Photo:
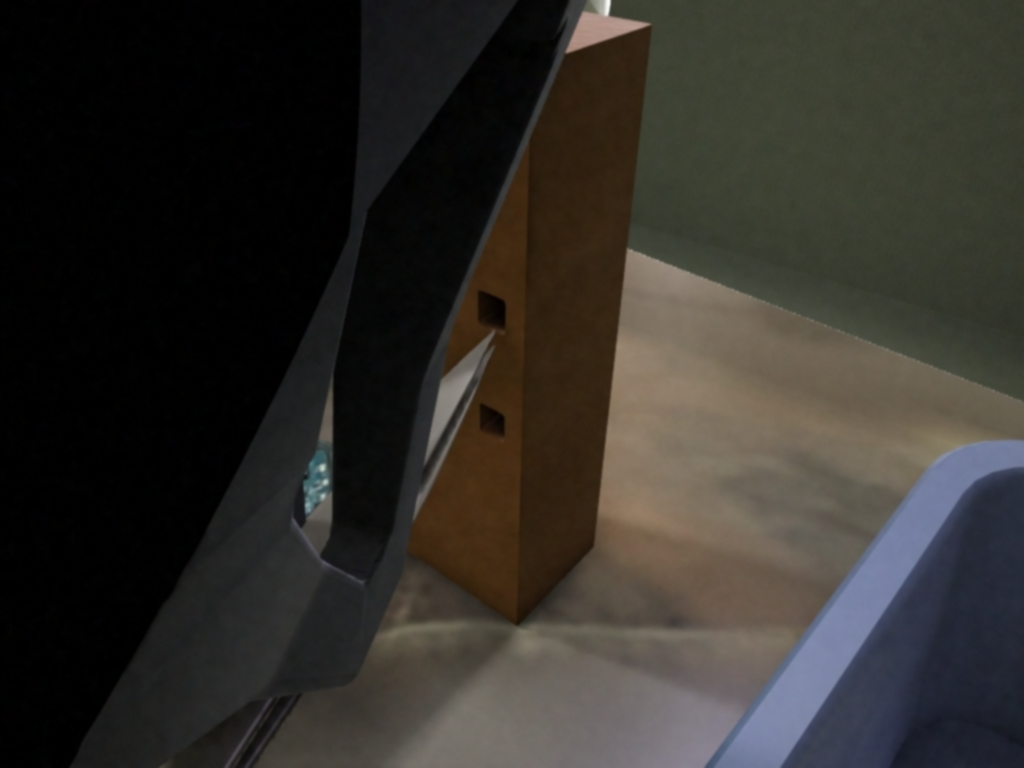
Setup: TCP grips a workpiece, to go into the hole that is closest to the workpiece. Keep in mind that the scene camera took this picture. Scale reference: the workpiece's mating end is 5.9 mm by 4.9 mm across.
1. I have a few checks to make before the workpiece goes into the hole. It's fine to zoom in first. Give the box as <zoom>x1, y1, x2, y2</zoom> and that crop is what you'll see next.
<zoom>340, 240, 540, 440</zoom>
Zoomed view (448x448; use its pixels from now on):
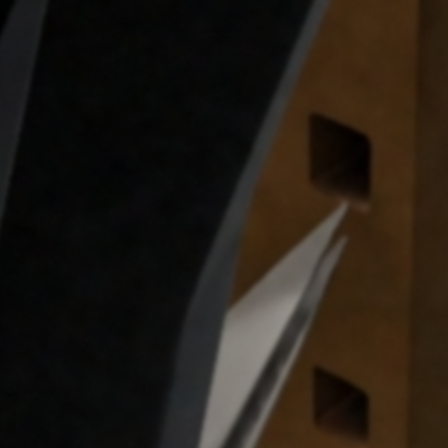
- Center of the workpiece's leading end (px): (345, 222)
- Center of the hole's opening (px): (339, 162)
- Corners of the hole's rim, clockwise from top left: (308, 109), (371, 136), (370, 216), (309, 188)
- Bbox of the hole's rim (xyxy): [308, 109, 371, 216]
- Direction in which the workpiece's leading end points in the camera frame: [0.30, -0.49, 0.82]
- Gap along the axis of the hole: 0.6 mm
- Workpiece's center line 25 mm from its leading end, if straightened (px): (111, 377)
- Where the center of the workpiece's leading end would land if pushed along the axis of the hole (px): (350, 219)
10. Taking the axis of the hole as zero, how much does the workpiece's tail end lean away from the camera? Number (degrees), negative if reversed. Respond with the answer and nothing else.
-20
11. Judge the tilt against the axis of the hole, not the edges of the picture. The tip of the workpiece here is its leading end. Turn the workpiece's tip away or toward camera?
toward
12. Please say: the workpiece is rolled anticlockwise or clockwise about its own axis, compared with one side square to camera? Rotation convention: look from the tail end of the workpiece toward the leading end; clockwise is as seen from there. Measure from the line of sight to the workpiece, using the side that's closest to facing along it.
Anticlockwise
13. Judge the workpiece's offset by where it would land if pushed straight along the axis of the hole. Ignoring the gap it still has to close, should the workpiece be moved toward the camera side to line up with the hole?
Yes
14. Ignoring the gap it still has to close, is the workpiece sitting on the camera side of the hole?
No
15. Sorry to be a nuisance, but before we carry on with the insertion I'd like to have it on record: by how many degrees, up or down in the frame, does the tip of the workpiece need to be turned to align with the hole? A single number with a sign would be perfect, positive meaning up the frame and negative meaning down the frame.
-11°
